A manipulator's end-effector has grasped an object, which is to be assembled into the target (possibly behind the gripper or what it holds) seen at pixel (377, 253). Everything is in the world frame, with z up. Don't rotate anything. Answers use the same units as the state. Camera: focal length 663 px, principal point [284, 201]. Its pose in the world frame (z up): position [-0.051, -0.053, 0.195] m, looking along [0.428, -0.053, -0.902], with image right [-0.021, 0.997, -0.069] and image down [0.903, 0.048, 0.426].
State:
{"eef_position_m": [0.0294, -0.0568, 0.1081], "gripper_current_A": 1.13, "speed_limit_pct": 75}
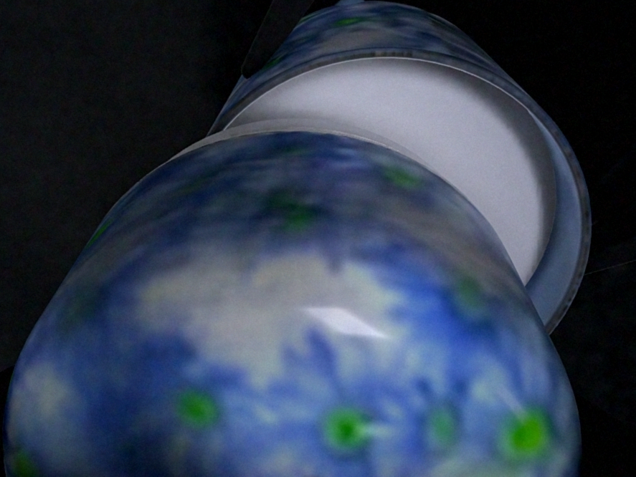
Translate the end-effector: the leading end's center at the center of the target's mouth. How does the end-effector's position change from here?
[-0.0102, 0.0169, -0.0025]
